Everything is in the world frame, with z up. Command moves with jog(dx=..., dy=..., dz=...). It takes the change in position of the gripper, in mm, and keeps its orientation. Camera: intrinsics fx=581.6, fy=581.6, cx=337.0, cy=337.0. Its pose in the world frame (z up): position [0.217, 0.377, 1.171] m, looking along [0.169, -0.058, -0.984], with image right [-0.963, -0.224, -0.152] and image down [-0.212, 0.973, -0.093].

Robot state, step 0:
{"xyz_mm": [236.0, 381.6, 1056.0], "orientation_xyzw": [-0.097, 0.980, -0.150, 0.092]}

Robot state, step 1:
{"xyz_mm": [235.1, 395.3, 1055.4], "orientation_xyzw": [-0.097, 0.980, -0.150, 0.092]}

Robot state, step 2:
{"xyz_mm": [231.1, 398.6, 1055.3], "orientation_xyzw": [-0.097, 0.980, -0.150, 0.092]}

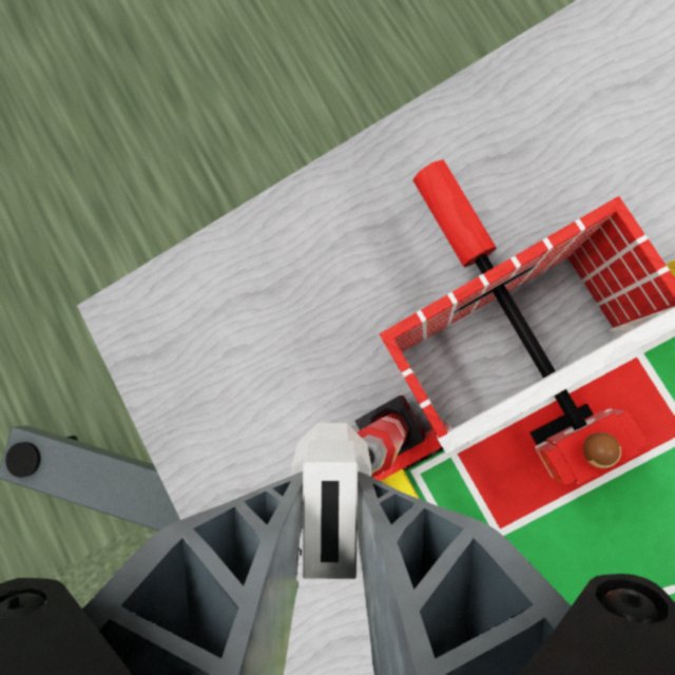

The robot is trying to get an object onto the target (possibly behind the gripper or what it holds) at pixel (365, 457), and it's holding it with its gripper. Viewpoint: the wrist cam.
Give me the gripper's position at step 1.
[235.1, 395.3, 1055.4]
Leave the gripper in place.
jog(dx=0.0, dy=0.0, dz=0.0)
